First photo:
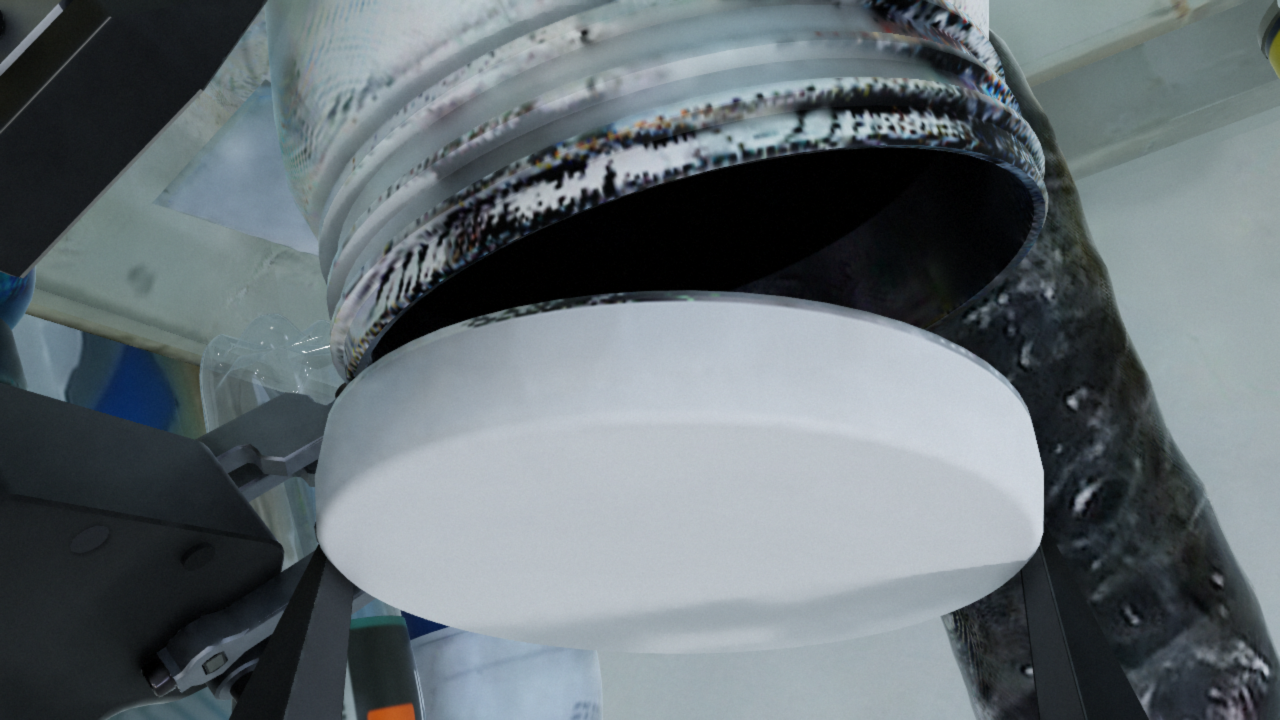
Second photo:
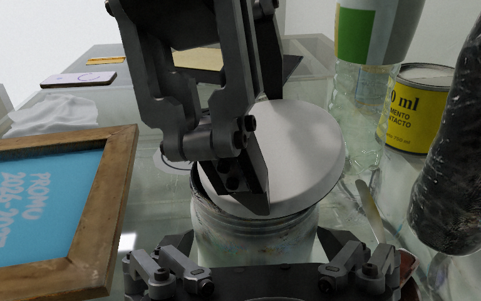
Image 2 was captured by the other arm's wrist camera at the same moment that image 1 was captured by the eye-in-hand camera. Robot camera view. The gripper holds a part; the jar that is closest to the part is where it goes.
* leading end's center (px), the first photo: [675, 475]
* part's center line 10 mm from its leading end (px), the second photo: [266, 146]
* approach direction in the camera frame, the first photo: [-0.24, -0.92, 0.31]
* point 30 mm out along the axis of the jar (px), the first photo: [770, 575]
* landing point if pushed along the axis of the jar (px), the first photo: [648, 376]
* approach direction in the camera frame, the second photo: [0.03, 0.84, 0.54]
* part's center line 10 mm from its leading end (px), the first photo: [675, 550]
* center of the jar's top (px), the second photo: [254, 167]
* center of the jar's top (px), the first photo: [701, 335]
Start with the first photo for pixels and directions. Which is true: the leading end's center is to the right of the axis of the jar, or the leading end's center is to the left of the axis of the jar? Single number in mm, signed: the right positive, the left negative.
-8
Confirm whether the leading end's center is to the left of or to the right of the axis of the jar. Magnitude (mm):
left, 8 mm
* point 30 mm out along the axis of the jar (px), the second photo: [254, 127]
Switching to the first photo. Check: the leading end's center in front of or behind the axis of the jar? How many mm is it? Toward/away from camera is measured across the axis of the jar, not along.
behind, 10 mm
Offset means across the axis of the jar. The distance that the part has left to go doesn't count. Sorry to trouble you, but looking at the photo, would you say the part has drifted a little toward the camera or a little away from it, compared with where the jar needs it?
away
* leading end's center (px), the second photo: [270, 158]
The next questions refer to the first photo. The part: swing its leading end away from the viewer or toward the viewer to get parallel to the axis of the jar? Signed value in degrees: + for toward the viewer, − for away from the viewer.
12
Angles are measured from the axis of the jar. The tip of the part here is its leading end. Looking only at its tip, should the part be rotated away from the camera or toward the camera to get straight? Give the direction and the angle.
Toward the camera, 12°
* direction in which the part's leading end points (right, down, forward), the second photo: [0.26, 0.69, 0.67]
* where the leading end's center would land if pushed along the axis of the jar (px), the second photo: [269, 175]
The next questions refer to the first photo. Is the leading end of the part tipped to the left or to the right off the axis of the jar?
right
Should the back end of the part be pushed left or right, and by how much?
Right, 13°
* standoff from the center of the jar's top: 14 mm
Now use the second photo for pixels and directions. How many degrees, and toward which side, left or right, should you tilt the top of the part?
13 degrees, right
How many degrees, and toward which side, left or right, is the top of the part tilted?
13 degrees, left
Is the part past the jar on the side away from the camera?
No
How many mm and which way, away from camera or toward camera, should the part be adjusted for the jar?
9 mm away from the camera.
